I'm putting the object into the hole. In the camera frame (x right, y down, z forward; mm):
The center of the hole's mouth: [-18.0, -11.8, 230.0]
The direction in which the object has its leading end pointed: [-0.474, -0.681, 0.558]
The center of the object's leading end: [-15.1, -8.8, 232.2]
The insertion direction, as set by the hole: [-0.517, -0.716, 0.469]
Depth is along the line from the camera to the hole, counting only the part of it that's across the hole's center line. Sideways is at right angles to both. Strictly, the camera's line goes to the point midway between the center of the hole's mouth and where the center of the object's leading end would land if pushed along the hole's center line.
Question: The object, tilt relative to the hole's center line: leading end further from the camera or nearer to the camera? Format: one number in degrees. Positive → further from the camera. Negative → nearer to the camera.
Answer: 5.9
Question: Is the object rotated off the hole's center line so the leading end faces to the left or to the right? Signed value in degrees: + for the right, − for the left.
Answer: 1.1
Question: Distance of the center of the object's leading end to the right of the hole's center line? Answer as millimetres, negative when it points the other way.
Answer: 1
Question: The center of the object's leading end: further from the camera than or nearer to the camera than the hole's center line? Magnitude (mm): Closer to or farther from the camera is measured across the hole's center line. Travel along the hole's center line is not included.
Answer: 4 mm further
